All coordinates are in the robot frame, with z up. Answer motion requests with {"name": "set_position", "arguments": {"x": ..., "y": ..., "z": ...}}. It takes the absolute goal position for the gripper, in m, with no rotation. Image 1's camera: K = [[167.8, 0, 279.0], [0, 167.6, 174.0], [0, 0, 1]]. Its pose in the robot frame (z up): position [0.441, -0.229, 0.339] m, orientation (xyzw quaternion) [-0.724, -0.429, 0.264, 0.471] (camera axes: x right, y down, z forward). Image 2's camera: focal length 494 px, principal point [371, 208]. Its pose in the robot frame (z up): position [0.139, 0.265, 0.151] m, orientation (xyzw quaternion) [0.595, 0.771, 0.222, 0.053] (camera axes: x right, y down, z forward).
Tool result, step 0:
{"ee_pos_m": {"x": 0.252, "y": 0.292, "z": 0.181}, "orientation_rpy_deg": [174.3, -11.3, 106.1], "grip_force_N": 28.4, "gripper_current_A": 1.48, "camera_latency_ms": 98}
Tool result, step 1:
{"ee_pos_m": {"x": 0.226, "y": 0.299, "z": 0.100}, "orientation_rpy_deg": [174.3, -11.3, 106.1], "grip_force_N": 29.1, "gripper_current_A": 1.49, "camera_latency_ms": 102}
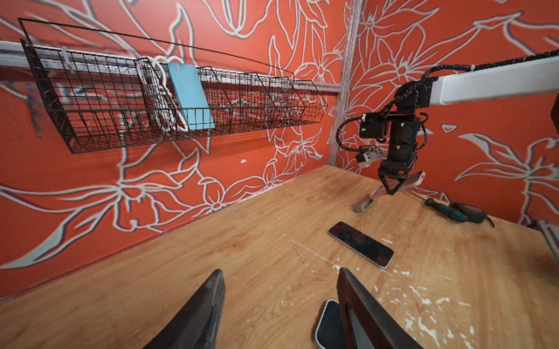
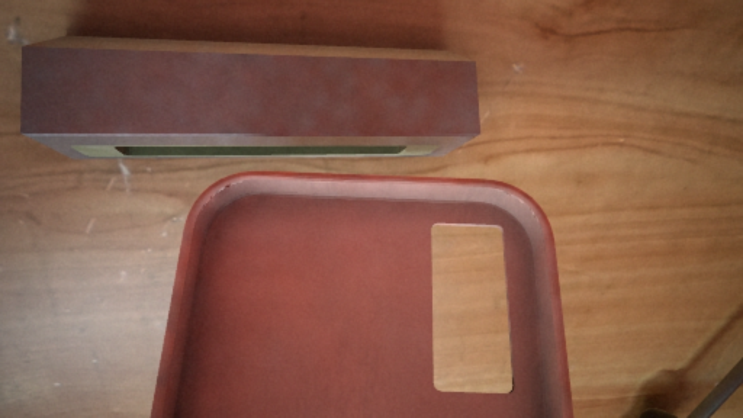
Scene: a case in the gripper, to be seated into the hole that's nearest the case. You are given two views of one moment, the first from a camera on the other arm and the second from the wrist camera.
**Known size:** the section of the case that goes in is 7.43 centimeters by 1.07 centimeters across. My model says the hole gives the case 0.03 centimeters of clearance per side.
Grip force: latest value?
29.1 N
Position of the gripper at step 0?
{"x": 0.252, "y": 0.292, "z": 0.181}
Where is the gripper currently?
{"x": 0.226, "y": 0.299, "z": 0.100}
